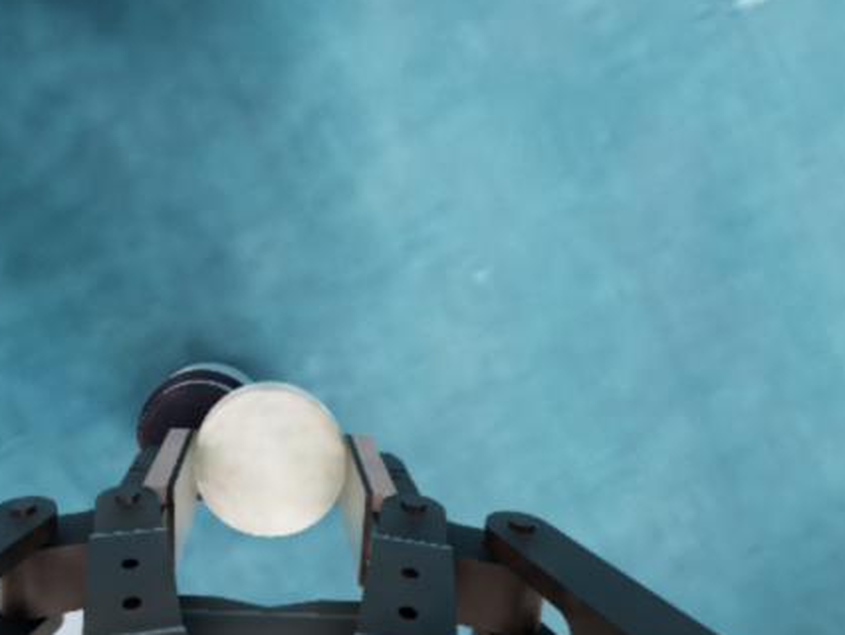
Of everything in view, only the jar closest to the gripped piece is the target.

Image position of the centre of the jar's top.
[197, 444]
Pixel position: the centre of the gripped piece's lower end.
[269, 452]
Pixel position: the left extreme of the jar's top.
[137, 443]
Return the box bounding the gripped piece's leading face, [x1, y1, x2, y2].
[197, 381, 342, 519]
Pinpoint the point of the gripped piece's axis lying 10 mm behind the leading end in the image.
[269, 464]
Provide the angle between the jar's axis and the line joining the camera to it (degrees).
15 degrees
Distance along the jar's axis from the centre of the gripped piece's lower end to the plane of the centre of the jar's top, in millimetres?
5.4 mm
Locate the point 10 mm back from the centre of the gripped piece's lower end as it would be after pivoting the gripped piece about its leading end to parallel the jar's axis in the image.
[269, 462]
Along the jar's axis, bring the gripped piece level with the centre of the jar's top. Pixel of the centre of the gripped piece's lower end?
[269, 447]
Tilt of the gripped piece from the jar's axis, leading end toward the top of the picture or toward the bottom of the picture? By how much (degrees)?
up, 4 degrees
